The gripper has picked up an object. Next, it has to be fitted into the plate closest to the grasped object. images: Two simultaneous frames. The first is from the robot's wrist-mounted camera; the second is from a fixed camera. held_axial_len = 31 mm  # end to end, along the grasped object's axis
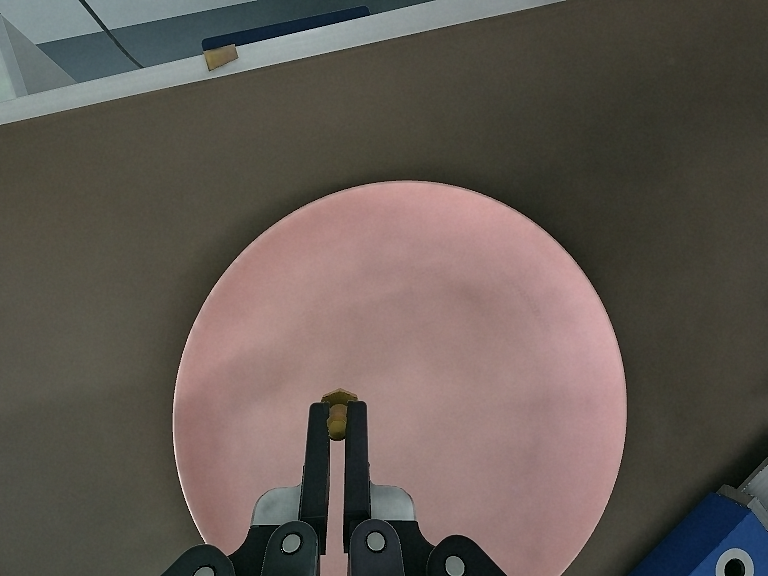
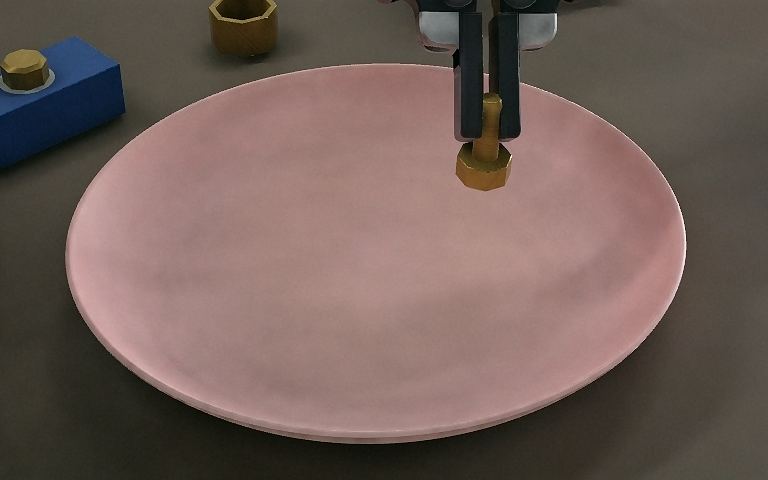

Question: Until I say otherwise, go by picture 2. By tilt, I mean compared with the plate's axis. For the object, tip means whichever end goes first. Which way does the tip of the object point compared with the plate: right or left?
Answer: Left
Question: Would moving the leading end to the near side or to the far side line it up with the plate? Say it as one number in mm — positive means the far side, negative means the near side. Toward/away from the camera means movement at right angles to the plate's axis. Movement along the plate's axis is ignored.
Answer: 1
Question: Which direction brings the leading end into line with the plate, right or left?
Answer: Left
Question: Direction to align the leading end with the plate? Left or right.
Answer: Left
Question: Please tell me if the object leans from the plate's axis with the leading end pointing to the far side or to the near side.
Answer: Far side
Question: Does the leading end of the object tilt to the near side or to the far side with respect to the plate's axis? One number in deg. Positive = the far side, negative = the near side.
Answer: 4
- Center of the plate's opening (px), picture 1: (419,408)
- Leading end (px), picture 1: (339,411)
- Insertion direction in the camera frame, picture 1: [-0.14, 0.05, 0.99]
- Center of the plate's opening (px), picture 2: (373,222)
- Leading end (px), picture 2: (482,177)
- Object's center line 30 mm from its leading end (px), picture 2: (490,99)
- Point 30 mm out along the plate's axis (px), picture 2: (371,144)
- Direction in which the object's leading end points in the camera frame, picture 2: [-0.05, 0.76, 0.65]
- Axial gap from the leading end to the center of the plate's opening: 18 mm
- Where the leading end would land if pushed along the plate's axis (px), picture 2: (481,224)
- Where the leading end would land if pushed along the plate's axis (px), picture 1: (338,400)
